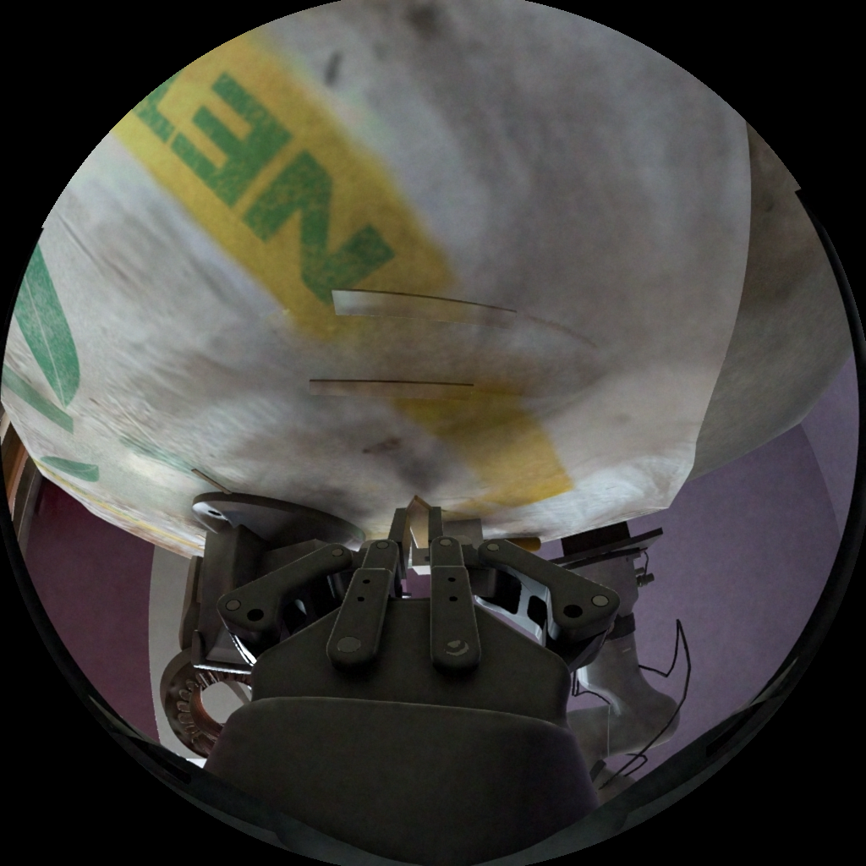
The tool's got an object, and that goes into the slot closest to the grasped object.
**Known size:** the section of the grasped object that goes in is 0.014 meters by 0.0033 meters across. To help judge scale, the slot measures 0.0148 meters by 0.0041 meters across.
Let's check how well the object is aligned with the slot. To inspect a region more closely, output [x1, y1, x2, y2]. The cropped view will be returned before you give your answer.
[390, 510, 490, 610]
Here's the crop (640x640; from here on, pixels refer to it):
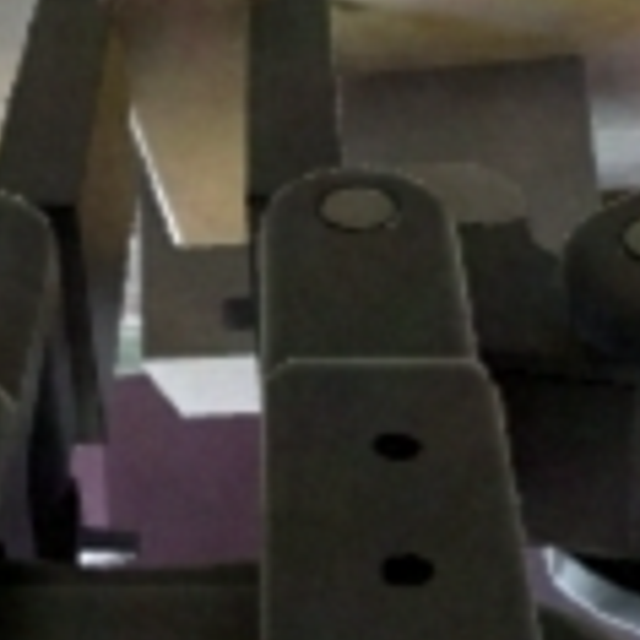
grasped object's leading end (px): (237, 232)
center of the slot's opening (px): (283, 310)
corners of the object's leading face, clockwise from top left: (175, 220), (298, 215), (299, 243), (175, 249)
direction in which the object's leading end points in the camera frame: [0.06, 0.64, 0.77]
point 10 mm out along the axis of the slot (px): (277, 294)

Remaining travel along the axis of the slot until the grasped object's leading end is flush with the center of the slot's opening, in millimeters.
Hard to tell when looking along the axis: roughly 15 to 39 mm. A look from the side would settle it.
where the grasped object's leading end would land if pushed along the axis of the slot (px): (253, 274)

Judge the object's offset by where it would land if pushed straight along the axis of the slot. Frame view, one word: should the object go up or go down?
down

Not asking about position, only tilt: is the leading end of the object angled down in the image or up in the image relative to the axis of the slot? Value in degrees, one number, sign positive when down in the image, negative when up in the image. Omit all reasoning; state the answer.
+5

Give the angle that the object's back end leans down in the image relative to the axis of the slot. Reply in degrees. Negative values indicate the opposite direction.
-5

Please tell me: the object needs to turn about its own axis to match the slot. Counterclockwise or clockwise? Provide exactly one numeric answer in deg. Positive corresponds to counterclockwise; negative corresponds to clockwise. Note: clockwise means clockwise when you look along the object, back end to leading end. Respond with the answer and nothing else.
+1
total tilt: 5°
